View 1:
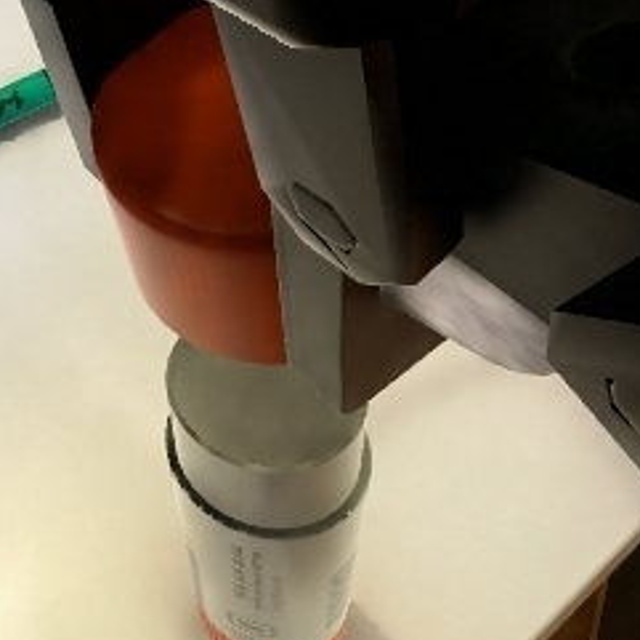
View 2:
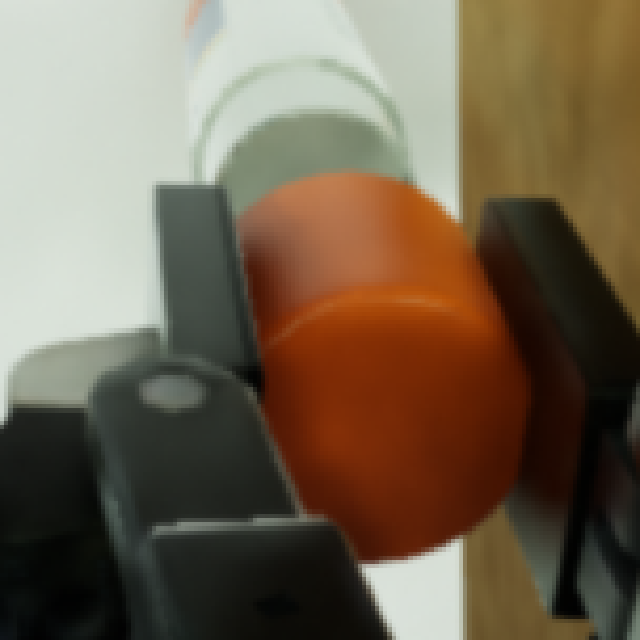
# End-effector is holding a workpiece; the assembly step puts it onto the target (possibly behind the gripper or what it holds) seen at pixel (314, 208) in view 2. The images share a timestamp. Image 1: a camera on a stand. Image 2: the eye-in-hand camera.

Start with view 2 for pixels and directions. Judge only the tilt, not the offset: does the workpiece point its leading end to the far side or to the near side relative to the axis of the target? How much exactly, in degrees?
6.4° to the near side

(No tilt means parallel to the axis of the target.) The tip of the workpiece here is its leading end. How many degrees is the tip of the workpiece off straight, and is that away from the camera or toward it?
6.4°, toward the camera

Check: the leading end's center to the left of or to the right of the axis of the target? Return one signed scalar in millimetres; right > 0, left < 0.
0.0

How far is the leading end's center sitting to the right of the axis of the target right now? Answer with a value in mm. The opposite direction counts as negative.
0.0
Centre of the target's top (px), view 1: [263, 382]
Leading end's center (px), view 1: [262, 243]
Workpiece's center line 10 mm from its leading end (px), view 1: [255, 196]
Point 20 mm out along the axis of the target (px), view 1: [261, 303]
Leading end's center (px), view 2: [340, 301]
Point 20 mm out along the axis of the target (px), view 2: [330, 266]
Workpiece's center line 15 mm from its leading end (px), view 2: [362, 376]
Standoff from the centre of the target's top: 31.9 mm
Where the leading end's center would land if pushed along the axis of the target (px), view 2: [313, 204]
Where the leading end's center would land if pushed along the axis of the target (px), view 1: [265, 379]

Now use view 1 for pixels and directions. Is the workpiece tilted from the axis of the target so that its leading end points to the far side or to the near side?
Far side

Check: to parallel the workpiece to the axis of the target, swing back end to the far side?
Yes
